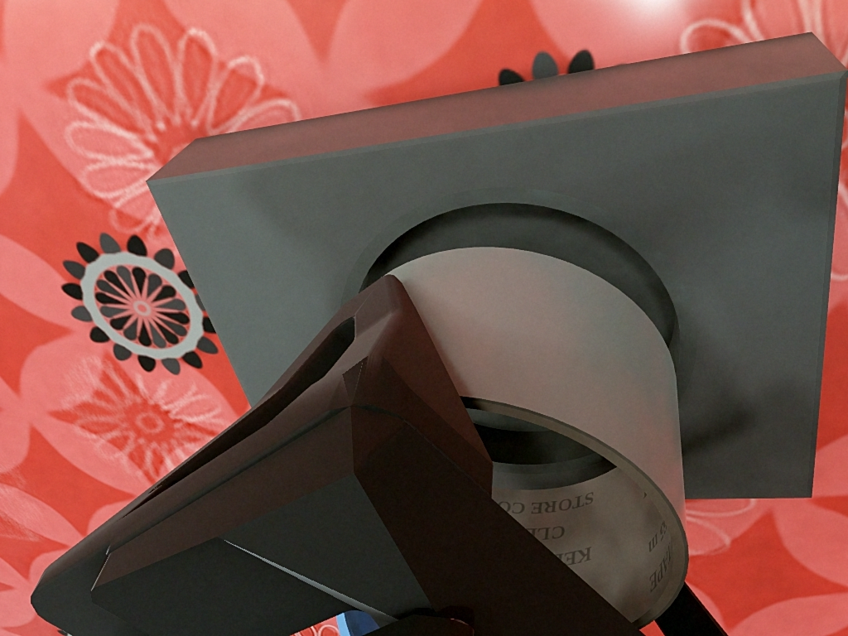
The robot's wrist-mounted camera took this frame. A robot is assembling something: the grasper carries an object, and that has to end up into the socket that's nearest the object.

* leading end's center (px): [499, 388]
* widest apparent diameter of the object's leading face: 341 px
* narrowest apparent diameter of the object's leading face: 243 px
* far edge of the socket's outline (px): [492, 461]
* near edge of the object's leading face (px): [520, 249]
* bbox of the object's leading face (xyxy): [339, 248, 676, 496]
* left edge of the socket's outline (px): [353, 325]
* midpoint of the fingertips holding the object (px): [496, 413]
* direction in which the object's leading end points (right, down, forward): [0.21, -0.62, 0.76]
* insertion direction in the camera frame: [0.19, -0.57, 0.80]
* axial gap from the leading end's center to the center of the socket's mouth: 17.8 mm
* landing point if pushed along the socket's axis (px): [506, 345]

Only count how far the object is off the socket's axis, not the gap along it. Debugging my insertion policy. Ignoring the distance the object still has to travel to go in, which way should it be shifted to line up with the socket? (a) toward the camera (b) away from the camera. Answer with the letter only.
b

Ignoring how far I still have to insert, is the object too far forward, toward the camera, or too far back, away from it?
It's too far forward.

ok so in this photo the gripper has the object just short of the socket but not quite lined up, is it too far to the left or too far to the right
too far to the left

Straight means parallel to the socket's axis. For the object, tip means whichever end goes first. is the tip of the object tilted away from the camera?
no

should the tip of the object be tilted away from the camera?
yes

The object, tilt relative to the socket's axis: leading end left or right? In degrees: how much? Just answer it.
1° right

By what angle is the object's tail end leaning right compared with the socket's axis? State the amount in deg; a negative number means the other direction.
-1
